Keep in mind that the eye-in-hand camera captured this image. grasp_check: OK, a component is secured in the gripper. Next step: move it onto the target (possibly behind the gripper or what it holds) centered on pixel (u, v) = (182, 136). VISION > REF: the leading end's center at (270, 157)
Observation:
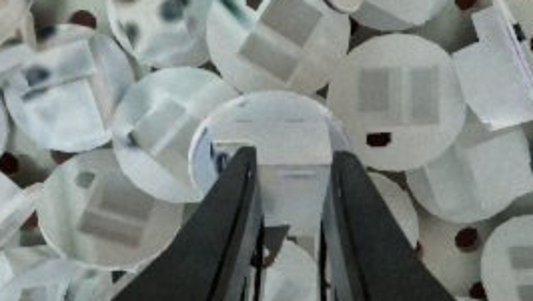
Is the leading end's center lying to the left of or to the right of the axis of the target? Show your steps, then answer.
Leading end at (270, 157), target at (182, 136)
Gap along the axis ≈ 16.4 mm
Pushed straight on, it lands at (268, 134)
Its miss has a component of 84.1 px to the right
Scale that way ≈ 4.22 px/mm
Offset = 84.1 / 4.22 = 19.9 mm
=> Right
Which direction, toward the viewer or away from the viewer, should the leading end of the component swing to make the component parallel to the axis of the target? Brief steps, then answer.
Leading end at (270, 157)
20 mm back along its center line: (272, 226)
If it were straight, that would be at (274, 197)
The difference has a component of 30.8 px away from the viewer
At about 5.54 px/mm, that's 30.8 / 5.54 = 5.6 mm
Its rear end leans asin(5.6 / 20) = 16° that way, so its leading end points toward the viewer
=> Away
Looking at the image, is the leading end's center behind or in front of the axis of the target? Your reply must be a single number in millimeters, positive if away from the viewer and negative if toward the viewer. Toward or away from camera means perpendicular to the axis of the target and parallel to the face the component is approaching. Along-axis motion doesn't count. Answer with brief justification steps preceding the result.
Leading end at (270, 157), target at (182, 136)
Gap along the axis ≈ 16.4 mm
Pushed straight on, it lands at (268, 134)
Its miss has a component of 16.9 px toward the viewer
Scale that way ≈ 4.08 px/mm
Offset = 16.9 / 4.08 = 4.1 mm
=> -4.1
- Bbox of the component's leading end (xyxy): [190, 87, 350, 219]
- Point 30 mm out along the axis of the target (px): (160, 185)
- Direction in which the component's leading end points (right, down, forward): [-0.01, -0.42, 0.91]
